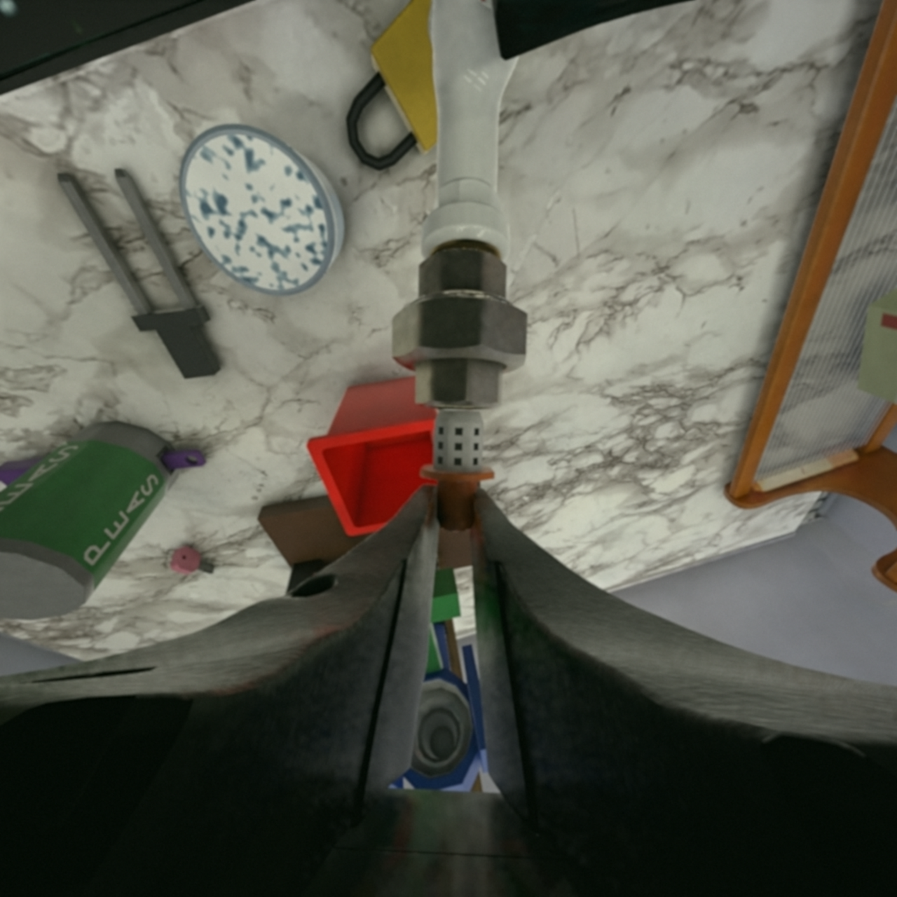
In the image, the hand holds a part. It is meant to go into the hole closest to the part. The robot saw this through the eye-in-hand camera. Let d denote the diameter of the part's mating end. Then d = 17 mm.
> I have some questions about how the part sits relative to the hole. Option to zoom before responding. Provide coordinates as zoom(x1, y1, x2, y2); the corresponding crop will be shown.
zoom(360, 360, 580, 580)
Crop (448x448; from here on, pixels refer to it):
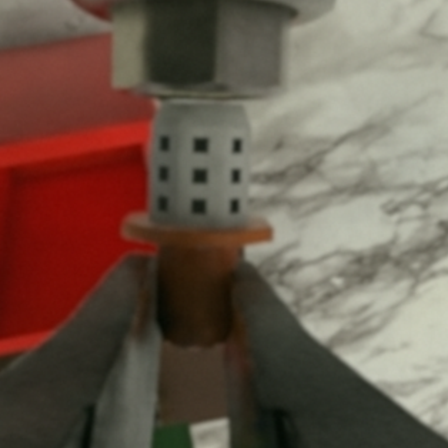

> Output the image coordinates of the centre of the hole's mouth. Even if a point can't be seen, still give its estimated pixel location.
[201, 95]

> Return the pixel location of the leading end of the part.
[201, 103]

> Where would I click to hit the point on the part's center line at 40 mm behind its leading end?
[194, 328]

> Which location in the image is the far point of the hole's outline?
[201, 99]

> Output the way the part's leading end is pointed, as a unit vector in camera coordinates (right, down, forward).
[0.03, -1.00, -0.09]

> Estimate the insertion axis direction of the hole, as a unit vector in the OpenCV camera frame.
[0.02, -1.00, -0.07]

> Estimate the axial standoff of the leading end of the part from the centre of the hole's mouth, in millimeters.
0.6 mm

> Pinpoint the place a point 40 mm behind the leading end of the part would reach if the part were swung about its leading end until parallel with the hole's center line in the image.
[196, 329]

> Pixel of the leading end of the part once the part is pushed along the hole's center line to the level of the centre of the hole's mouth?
[201, 99]

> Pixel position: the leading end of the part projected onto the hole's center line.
[201, 99]

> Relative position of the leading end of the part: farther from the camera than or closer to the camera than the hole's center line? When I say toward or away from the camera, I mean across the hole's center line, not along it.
Farther

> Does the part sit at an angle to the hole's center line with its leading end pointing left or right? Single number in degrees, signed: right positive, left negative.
1

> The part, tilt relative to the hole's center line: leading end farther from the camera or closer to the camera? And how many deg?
Closer, 1°

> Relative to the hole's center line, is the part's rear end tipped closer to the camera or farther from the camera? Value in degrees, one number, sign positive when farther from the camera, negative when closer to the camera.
1
